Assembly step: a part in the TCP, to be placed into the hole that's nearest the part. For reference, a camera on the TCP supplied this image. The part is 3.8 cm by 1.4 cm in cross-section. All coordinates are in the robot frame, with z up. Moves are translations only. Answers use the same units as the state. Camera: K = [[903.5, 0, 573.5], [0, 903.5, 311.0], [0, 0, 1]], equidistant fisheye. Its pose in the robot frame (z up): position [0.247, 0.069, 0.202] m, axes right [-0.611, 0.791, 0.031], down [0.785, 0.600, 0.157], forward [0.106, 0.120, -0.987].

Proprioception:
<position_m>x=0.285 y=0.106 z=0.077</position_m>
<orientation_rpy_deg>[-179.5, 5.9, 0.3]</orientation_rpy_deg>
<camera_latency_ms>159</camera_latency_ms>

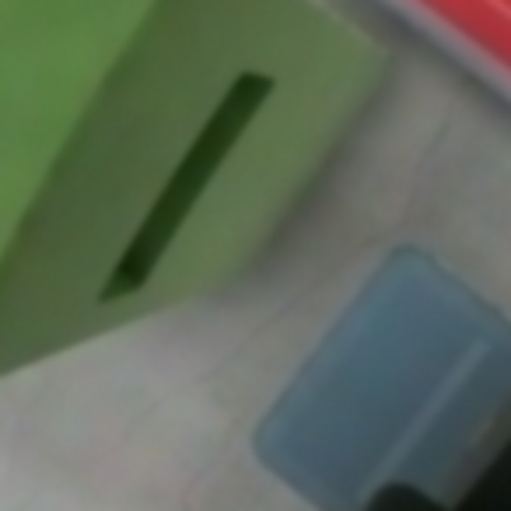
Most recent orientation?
[-179.5, 5.9, 0.3]

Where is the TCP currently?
x=0.285 y=0.106 z=0.077

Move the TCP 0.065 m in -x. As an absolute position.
x=0.220 y=0.106 z=0.077
